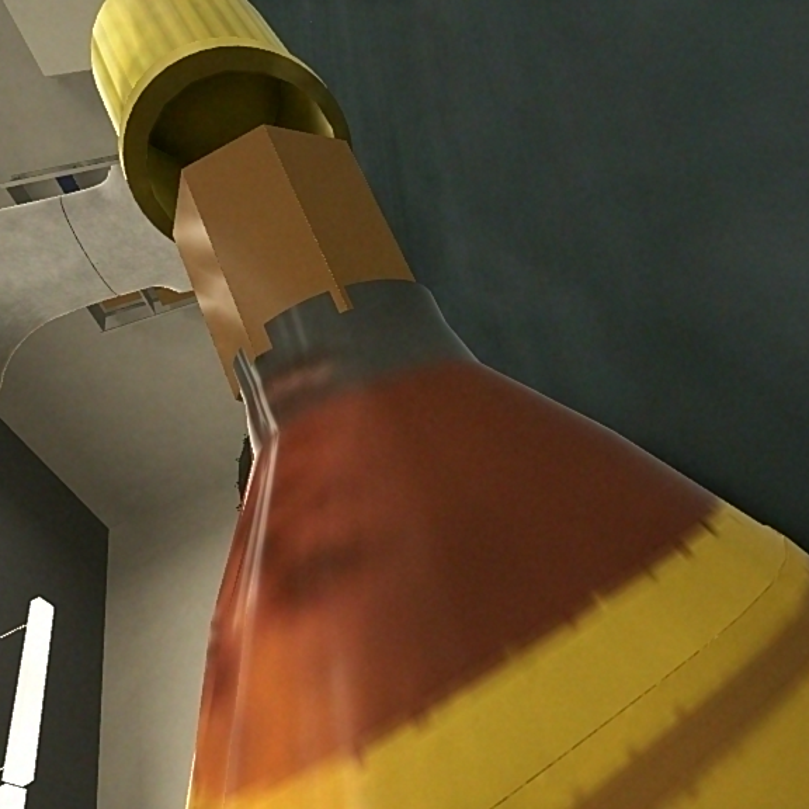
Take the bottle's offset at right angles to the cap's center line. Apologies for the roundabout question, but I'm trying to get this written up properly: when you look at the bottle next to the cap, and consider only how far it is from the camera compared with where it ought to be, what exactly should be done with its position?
Move it farther from the camera
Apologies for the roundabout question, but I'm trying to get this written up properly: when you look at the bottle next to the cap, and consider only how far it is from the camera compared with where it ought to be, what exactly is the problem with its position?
It's too close to the camera
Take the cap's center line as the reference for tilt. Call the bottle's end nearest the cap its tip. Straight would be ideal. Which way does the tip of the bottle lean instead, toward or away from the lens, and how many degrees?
Toward the lens, 10°
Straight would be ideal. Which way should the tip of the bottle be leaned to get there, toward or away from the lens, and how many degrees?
Away from the lens, 10°
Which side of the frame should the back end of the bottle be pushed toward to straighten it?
Right
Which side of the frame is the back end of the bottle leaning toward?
Left
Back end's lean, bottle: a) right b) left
b
